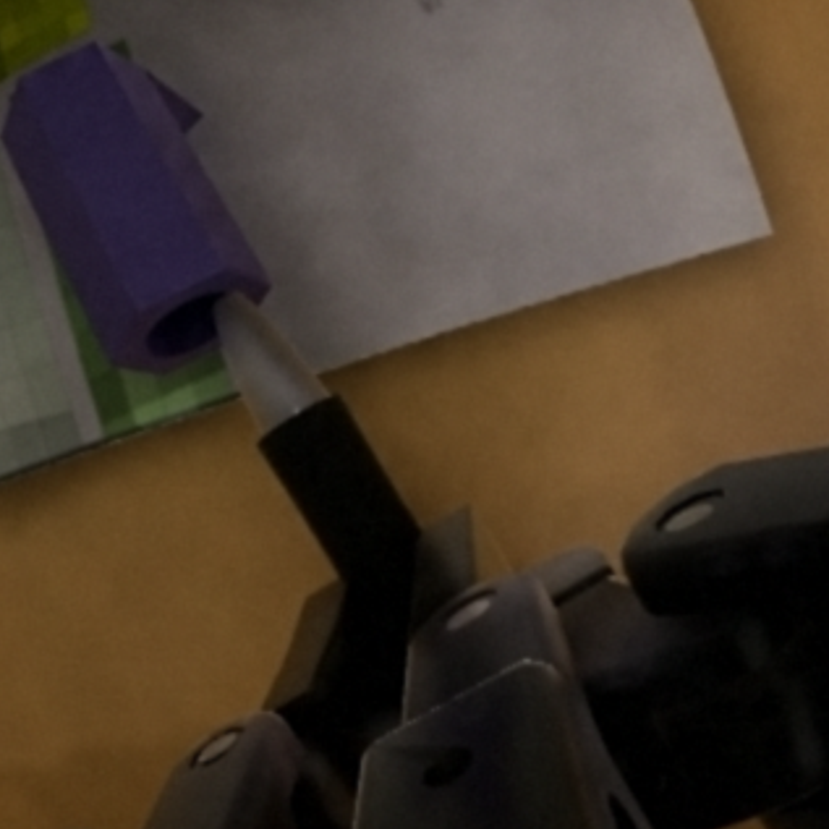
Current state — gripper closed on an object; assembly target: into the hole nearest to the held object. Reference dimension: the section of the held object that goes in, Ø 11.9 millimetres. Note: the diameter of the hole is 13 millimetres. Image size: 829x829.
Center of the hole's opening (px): [192, 325]
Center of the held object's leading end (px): [224, 298]
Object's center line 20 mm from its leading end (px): [311, 440]
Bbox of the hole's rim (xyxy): [145, 292, 239, 357]
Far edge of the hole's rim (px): [203, 344]
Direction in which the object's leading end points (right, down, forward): [-0.52, -0.85, -0.05]
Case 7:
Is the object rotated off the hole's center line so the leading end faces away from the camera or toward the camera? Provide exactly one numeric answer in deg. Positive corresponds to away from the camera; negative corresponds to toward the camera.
-14
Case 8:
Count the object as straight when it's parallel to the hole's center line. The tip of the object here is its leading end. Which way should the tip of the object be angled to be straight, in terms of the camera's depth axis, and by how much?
Away from the camera, 14°
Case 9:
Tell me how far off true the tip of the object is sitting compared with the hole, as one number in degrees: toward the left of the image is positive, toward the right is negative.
2°
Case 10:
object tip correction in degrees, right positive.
2
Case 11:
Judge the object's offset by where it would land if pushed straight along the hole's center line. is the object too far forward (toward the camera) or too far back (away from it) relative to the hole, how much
too far forward, 4.8 mm
